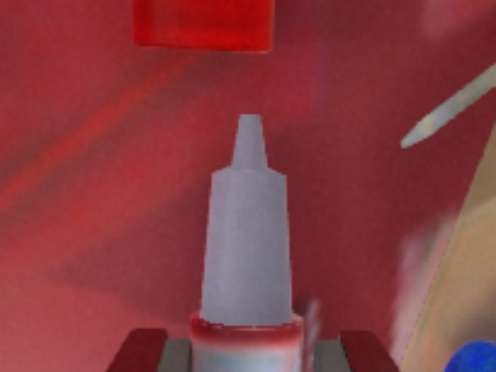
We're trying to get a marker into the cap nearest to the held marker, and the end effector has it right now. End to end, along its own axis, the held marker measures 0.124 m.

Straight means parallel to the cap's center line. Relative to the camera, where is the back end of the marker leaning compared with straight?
Toward the camera
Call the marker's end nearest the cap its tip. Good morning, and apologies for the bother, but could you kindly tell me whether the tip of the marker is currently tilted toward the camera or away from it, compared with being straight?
Away
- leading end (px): (250, 114)
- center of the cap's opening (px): (202, 49)
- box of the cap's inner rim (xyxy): [143, 46, 261, 53]
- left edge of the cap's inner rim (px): (142, 46)
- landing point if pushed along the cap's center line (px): (252, 52)
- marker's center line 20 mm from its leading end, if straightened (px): (245, 277)
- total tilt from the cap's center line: 9.4°
